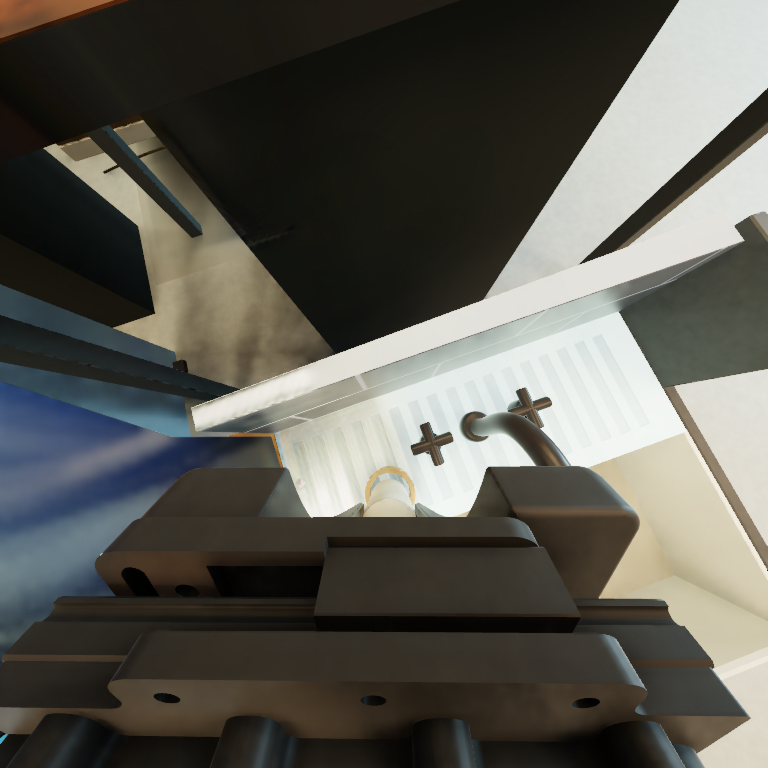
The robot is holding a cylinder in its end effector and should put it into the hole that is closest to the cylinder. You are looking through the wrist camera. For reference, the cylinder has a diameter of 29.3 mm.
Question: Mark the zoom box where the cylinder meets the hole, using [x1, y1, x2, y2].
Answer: [350, 460, 450, 560]
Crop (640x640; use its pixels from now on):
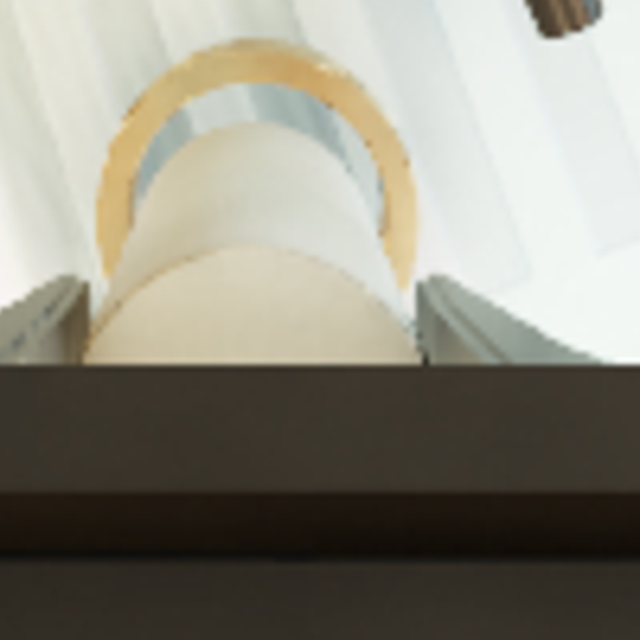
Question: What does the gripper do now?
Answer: Tilt the cylinder's tail end 3° down in the image, pivoting on its leading end. Move the cylinder 2.9 mm up in the image. Then push it straight in.
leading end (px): (253, 246)
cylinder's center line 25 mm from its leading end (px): (253, 287)
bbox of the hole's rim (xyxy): [128, 83, 387, 357]
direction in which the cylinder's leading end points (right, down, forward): [0.02, 0.24, 0.97]
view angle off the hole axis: 11°
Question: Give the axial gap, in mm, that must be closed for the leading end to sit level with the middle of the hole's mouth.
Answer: Can't tell exactly when looking along the axis: roughly 0 to 9 mm. A look from the side would settle it.
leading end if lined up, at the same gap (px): (257, 221)
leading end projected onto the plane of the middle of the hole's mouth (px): (253, 243)
